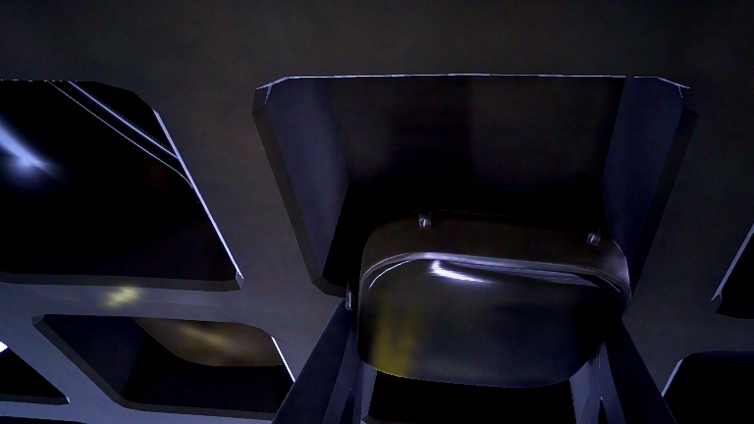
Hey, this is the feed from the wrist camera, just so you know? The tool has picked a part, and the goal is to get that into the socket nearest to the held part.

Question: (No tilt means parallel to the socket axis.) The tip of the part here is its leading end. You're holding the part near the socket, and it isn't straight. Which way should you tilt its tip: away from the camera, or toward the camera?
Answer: away

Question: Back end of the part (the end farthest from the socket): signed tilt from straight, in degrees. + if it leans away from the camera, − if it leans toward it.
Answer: 3°

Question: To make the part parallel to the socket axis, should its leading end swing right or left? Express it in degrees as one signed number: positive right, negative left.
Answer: +1

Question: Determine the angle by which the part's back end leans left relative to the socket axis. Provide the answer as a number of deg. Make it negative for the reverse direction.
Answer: -1

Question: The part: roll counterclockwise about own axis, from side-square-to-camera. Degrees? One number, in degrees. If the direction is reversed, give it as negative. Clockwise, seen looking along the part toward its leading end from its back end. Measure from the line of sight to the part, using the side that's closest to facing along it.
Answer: -9

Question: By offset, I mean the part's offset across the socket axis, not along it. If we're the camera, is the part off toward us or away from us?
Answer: away from us

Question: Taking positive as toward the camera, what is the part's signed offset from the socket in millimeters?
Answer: -10 mm

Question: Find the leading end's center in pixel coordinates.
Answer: (479, 274)

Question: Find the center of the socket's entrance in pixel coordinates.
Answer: (466, 215)

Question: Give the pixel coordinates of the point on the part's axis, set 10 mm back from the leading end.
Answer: (479, 327)

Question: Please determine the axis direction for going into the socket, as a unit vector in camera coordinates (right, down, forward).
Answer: [0.10, -0.82, 0.56]

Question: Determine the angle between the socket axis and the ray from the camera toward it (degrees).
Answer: 56 degrees

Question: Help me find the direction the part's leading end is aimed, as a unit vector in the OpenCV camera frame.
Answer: [0.08, -0.85, 0.52]

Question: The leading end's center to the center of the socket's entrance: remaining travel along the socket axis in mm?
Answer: 5 mm

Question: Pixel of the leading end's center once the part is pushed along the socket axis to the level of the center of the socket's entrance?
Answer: (480, 248)

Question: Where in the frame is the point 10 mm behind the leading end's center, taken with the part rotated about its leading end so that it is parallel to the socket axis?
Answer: (478, 326)

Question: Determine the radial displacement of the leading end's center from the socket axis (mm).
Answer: 11 mm
